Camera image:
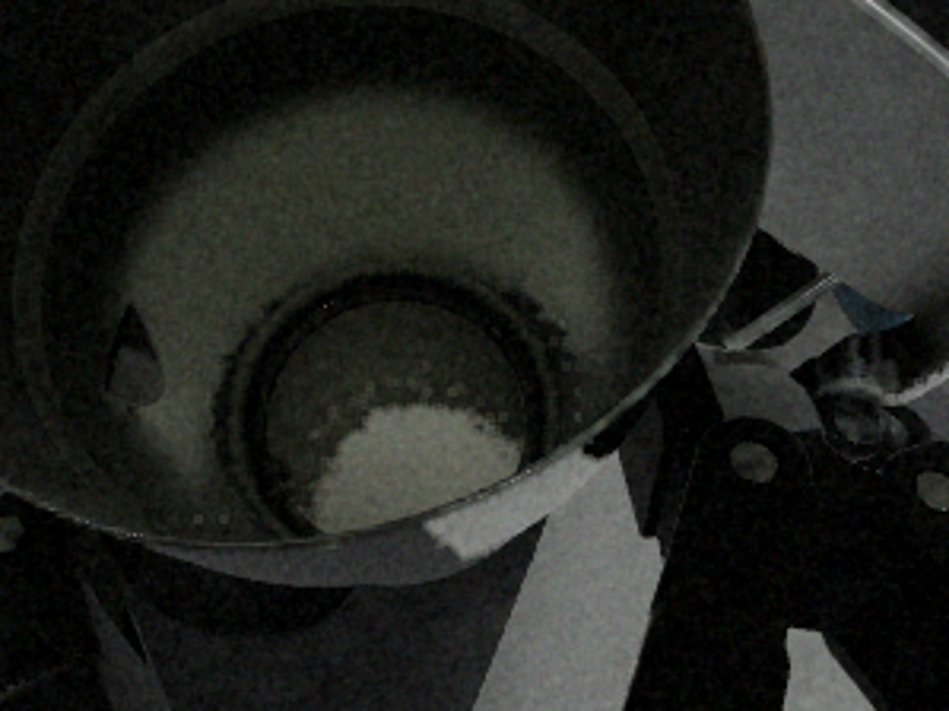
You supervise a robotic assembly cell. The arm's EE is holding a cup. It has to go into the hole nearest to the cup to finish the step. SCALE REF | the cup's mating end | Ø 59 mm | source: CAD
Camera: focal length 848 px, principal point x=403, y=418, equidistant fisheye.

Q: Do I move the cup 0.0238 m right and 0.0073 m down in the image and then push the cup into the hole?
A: Not yet. That move goes the wrong way. Swing the cup's upper end 23.7° right and 9.2° up in the image, pivoting on its leading end. Shift the cup 0.0238 m left and 0.0073 m down in the image. Then slide it straight in.
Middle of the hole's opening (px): x=245, y=467
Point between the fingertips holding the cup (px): x=368, y=279
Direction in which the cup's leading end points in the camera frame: [0.08, 0.27, 0.96]
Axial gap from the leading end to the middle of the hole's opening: 0.0118 m
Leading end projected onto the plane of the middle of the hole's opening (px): x=374, y=447
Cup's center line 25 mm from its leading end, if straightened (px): x=449, y=355
